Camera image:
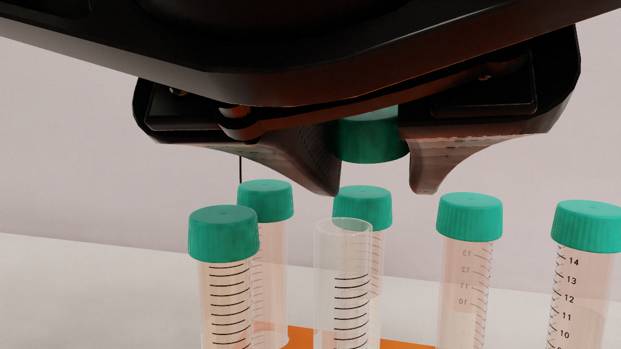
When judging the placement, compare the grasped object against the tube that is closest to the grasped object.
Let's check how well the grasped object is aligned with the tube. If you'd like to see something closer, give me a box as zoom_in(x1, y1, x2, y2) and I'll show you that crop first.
zoom_in(270, 90, 460, 280)
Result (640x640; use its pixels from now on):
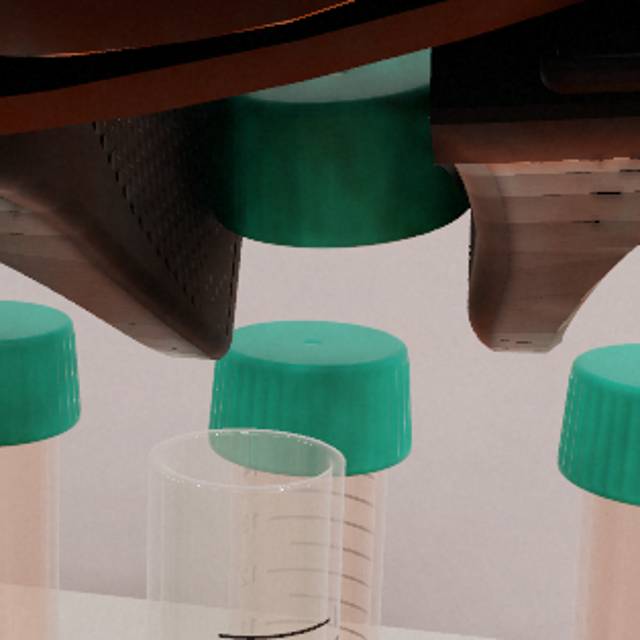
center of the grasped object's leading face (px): (343, 203)
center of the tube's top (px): (246, 456)
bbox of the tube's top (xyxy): [148, 426, 343, 490]
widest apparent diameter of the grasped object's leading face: 261 px
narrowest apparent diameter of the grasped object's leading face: 85 px
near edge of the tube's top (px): (243, 490)
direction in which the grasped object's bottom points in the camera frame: [0.10, 0.93, 0.36]
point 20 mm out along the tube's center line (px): (251, 221)
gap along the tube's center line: 21.2 mm
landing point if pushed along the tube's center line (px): (334, 449)
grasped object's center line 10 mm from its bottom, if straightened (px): (347, 81)

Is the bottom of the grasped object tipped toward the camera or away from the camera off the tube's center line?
away

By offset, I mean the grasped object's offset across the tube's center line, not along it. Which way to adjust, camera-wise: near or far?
Near.

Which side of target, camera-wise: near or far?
Far.

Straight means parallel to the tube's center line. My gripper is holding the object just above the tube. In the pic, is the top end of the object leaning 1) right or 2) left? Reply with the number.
2

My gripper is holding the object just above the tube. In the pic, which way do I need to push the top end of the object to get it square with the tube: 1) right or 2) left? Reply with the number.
1
